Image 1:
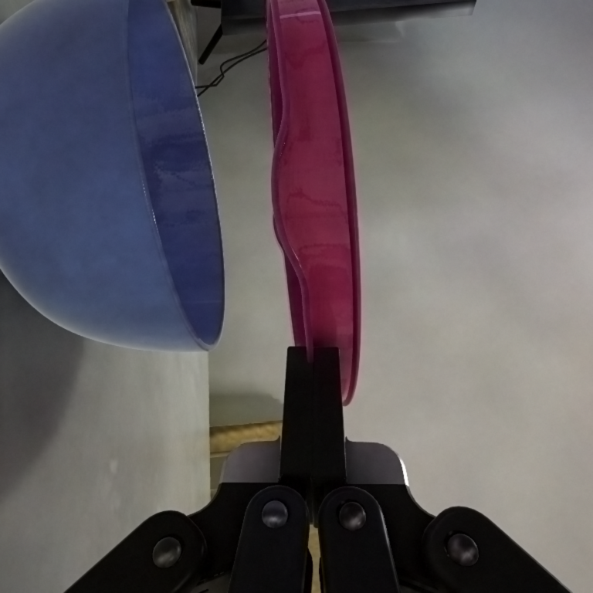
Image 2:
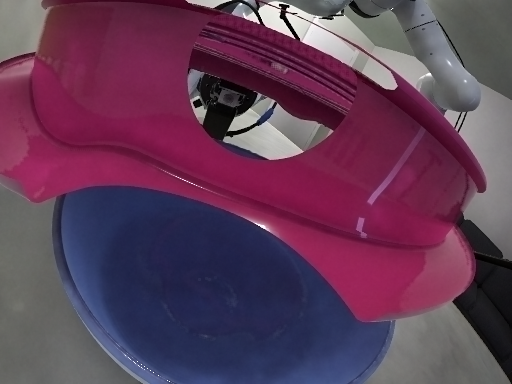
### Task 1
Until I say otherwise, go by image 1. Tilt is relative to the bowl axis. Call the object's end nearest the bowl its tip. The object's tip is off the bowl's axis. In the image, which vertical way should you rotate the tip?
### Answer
Down
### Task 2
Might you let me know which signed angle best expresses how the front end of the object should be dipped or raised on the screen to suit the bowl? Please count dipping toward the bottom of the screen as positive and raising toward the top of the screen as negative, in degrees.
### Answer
+2°
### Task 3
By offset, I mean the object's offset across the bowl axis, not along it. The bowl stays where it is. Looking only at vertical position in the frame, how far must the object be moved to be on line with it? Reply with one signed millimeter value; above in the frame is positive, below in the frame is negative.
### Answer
+20 mm
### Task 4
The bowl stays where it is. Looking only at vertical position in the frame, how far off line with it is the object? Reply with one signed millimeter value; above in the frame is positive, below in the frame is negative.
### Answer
-20 mm
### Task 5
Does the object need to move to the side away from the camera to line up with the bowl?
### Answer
Yes
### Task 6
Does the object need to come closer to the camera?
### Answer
No.
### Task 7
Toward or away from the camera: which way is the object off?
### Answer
Toward the camera
